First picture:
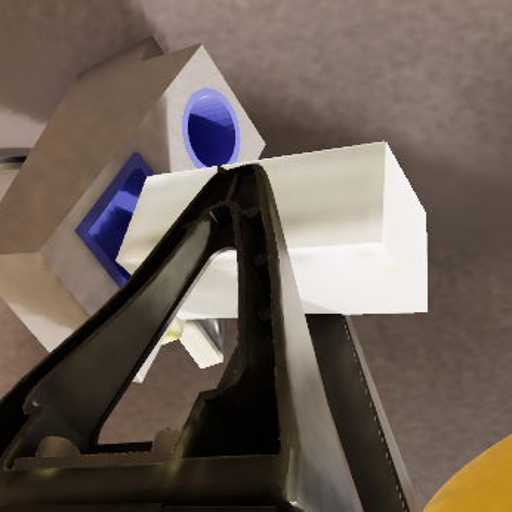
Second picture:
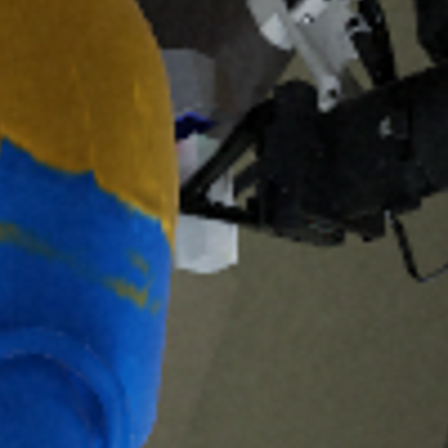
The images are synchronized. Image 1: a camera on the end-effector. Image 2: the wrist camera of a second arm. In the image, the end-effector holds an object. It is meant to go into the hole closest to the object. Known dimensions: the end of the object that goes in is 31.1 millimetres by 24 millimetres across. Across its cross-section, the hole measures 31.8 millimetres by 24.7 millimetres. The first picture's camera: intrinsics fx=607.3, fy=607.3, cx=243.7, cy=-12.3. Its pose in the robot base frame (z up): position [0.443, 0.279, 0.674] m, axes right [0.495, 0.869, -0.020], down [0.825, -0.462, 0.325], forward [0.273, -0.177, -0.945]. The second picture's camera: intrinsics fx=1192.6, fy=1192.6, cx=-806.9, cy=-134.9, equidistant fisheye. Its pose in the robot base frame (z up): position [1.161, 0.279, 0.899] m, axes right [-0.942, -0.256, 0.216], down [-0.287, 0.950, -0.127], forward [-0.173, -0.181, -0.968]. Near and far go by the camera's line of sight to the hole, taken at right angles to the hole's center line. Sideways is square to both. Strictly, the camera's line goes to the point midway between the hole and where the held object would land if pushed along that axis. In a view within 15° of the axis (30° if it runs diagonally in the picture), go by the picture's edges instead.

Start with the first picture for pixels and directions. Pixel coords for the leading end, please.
(164, 245)
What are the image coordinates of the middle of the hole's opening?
(145, 237)
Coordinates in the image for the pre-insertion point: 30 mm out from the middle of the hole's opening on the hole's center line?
(226, 231)
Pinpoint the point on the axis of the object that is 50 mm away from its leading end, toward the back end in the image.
(340, 235)
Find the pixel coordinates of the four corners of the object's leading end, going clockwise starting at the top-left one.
(148, 173), (203, 233), (180, 319), (115, 260)
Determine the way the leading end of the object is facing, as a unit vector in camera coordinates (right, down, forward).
[-0.87, 0.23, 0.44]
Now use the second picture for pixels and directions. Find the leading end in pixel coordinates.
(196, 146)
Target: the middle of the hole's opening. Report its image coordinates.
(183, 128)
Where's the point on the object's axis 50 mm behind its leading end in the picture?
(201, 234)
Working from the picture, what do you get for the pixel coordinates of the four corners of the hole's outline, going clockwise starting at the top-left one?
(153, 133), (188, 115), (213, 124), (179, 142)
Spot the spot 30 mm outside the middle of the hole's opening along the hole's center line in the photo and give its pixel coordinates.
(194, 179)
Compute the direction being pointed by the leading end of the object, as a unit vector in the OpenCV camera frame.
[0.28, -0.82, 0.50]
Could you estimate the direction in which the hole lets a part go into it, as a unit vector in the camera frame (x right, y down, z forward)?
[0.14, -0.81, 0.57]
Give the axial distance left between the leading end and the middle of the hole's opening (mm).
12.3 mm
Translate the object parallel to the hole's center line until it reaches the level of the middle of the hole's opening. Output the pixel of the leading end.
(192, 125)
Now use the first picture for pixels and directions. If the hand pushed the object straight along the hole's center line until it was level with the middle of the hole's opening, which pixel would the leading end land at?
(132, 247)
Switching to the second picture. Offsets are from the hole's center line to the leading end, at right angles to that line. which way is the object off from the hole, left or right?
right
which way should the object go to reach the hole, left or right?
left
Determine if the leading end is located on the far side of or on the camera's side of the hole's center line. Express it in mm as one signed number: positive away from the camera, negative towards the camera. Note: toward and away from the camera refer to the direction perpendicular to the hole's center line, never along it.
-0.5
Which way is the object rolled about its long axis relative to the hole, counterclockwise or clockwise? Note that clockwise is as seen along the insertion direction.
Counterclockwise
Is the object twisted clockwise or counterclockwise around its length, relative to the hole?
Counterclockwise
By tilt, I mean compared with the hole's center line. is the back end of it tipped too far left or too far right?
left
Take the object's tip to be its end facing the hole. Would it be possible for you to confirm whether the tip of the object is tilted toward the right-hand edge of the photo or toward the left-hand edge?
It is tilted toward the right-hand edge.
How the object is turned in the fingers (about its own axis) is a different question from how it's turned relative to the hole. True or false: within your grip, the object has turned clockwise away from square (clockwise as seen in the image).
False
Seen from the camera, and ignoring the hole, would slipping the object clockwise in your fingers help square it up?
Yes
